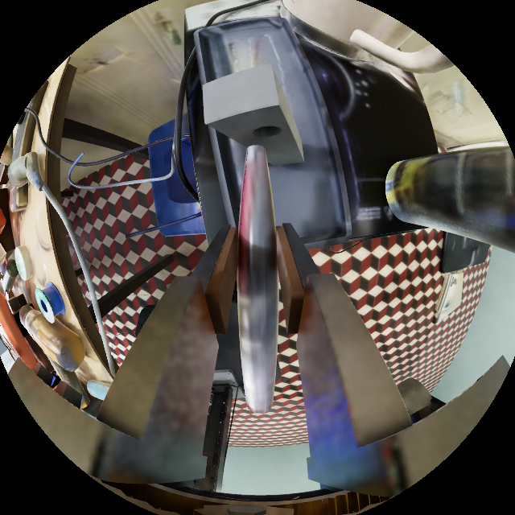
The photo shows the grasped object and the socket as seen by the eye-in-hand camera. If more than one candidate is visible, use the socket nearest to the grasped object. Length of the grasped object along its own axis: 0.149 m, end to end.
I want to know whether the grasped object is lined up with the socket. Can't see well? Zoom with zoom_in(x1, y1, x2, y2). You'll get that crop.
zoom_in(160, 90, 320, 250)
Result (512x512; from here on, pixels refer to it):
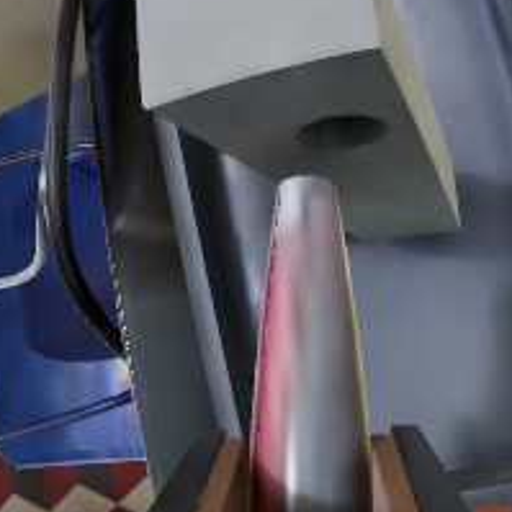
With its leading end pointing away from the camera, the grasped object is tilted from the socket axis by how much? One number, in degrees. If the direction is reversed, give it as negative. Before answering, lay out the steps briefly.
If it were straight, the grasped object would be seen about 73° from end-on
It's seen about 68° from end-on
Its back end leans 73 - 68 = 5° nearer to the camera, so its leading end points further from the camera
So: 5
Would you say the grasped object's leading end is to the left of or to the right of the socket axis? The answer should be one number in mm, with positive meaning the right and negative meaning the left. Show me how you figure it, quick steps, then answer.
Leading end at (306, 186), socket at (341, 133)
Gap along the axis ≈ 4.9 mm
Pushed straight in, it lands at (302, 154)
Its miss has a component of 40.9 px to the left
Scale that way ≈ 7.6 px/mm
Offset = 40.9 / 7.6 = 5.4 mm
So: -5.4
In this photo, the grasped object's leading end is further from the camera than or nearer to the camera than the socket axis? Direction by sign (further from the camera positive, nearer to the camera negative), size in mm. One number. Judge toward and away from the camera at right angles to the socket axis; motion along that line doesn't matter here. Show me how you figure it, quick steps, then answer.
Leading end at (306, 186), socket at (341, 133)
Gap along the axis ≈ 4.9 mm
Pushed straight in, it lands at (302, 154)
Its miss has a component of 17.0 px further from the camera
Scale that way ≈ 2.49 px/mm
Offset = 17.0 / 2.49 = 6.8 mm
So: 6.8
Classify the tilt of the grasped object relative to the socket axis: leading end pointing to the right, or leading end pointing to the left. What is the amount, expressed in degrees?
5° right
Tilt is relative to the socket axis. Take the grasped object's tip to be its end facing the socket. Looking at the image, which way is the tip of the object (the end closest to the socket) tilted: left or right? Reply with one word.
right
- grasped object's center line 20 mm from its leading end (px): (308, 325)
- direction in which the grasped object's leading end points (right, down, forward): [-0.01, -0.98, -0.19]
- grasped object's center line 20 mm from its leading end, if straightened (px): (323, 325)
